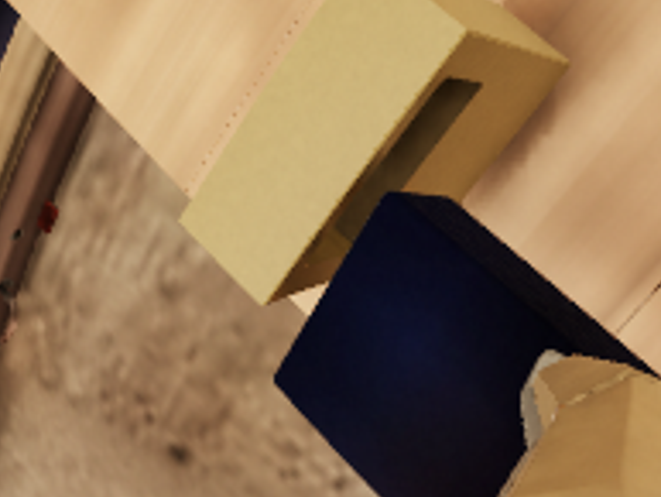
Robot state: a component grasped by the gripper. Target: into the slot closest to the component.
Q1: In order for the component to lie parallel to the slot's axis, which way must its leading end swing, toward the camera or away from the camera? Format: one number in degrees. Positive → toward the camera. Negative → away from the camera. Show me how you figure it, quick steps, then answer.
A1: If it were straight, the component would be seen about 77° from end-on
It's seen about 64° from end-on
Its tail end leans 77 - 64 = 13° toward the camera, so its leading end points away from the camera
So: +13
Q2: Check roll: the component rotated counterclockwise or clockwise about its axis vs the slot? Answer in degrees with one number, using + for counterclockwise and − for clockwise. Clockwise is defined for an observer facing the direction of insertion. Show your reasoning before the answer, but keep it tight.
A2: Across its leading end, its midline runs from (302, 373) to (415, 189)
Matched to the slot, that would run from (300, 373) to (417, 189)
So it's rolled about 1° counterclockwise
So: +1
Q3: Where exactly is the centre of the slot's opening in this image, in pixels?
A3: (395, 172)
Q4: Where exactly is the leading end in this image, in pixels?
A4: (355, 285)
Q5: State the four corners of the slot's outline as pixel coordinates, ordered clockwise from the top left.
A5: (445, 76), (485, 82), (354, 252), (302, 267)
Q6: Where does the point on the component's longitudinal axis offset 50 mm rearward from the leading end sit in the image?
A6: (502, 427)
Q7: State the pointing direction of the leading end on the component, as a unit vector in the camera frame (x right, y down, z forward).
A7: [-0.69, -0.62, 0.37]
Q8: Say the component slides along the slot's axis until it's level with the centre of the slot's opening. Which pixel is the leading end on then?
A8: (317, 249)
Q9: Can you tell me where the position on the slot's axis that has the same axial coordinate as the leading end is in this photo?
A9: (433, 207)
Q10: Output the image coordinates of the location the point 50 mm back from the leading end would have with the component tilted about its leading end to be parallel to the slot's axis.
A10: (507, 429)
